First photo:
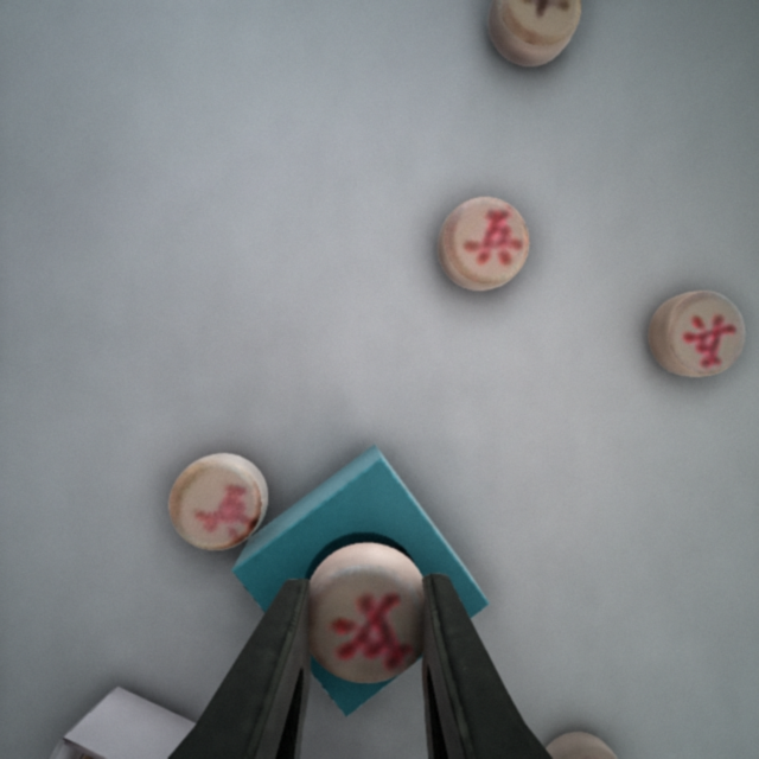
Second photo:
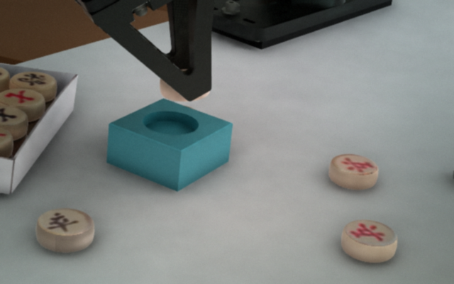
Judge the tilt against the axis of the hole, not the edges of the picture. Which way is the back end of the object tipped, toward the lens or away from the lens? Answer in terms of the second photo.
Away from the lens
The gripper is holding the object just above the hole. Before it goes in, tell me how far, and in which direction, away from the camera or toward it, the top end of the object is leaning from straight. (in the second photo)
2 degrees, away from the camera
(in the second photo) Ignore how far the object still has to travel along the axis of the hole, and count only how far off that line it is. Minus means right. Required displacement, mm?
6.4 mm
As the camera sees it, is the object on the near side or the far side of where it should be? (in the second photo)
the far side
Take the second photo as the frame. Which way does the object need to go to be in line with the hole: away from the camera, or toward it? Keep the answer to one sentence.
It needs to go toward the camera.
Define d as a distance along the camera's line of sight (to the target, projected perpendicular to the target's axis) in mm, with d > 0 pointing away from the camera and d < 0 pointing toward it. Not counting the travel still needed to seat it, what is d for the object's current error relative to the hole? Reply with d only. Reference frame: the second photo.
1.9
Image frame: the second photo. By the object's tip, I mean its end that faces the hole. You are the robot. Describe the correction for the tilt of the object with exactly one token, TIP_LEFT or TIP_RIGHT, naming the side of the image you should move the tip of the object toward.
TIP_LEFT
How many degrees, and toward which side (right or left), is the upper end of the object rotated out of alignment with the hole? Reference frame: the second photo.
6° to the left
